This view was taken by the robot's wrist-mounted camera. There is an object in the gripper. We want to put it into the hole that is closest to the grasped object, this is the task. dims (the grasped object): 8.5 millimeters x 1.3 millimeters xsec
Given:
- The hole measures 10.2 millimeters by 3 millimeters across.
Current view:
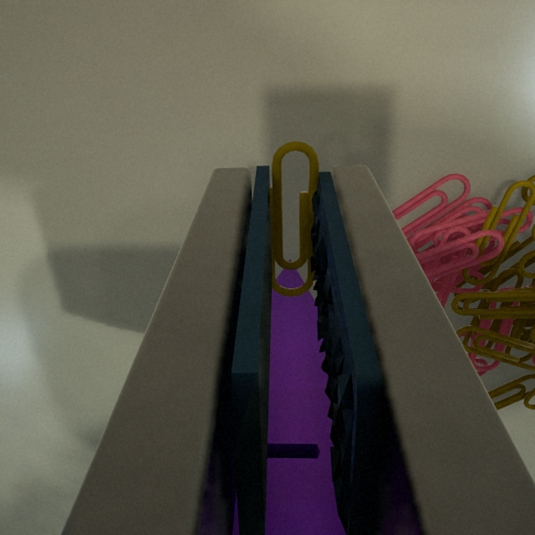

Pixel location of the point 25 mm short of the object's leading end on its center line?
(290, 169)
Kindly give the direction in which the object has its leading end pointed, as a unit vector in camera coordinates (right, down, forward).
[0.03, 0.80, 0.60]
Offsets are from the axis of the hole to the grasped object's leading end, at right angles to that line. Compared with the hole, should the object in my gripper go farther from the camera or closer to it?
It should go closer to the camera.
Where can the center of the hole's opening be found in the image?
(290, 450)
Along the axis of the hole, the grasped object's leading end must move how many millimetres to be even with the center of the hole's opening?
21.0 mm
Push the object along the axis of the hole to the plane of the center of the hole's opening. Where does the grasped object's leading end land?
(291, 380)
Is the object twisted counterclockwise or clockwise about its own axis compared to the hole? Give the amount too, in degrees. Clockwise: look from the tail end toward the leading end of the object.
Counterclockwise, 1°
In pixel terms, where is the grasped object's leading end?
(291, 296)
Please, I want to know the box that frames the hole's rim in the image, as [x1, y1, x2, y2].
[261, 443, 319, 458]
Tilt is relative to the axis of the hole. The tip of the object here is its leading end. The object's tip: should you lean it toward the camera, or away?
toward
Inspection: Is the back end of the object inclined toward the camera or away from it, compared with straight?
The back end is inclined 3° toward the camera.
